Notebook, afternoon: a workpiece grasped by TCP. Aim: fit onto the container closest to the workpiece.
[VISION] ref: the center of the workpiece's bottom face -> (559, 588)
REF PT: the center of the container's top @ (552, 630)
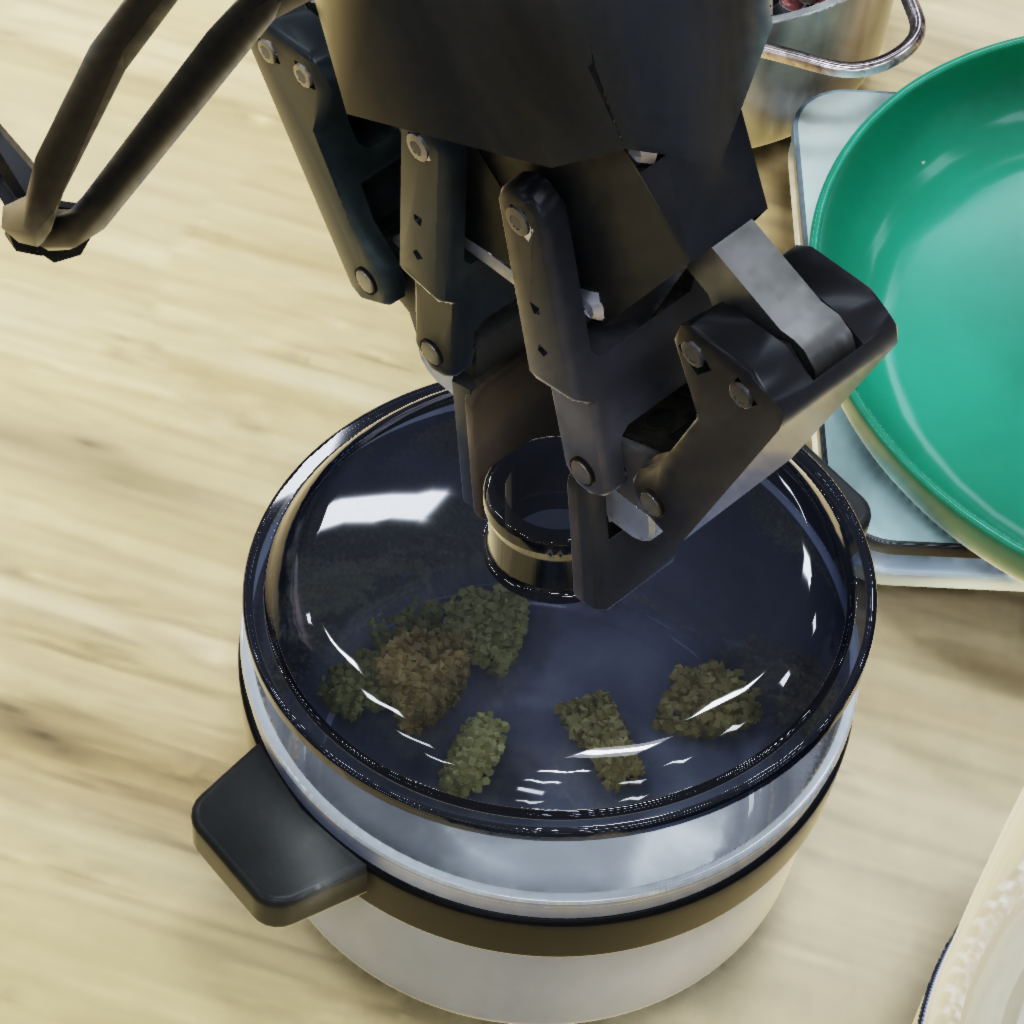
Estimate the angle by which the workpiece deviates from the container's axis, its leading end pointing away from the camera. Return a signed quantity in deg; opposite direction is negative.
-6

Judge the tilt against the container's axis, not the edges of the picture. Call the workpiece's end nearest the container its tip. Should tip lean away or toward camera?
away

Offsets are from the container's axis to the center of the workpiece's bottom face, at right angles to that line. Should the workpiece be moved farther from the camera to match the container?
No

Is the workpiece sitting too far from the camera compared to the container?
Yes

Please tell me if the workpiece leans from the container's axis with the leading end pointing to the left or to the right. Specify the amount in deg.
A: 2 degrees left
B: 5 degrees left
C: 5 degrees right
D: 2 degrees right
C

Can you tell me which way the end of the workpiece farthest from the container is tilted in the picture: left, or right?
Left

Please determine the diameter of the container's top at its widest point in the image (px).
623

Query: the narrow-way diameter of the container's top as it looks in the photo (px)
504

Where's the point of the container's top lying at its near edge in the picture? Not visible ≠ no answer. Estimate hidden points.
(513, 900)

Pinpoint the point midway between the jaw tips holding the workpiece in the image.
(572, 531)

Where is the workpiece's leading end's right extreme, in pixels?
(876, 613)

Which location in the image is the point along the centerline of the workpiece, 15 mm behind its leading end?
(559, 535)

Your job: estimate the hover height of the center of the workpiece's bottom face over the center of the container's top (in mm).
13.3

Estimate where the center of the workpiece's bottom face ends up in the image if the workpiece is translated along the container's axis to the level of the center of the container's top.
(553, 627)

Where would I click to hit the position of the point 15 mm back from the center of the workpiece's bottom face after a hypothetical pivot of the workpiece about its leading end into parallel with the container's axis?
(565, 542)
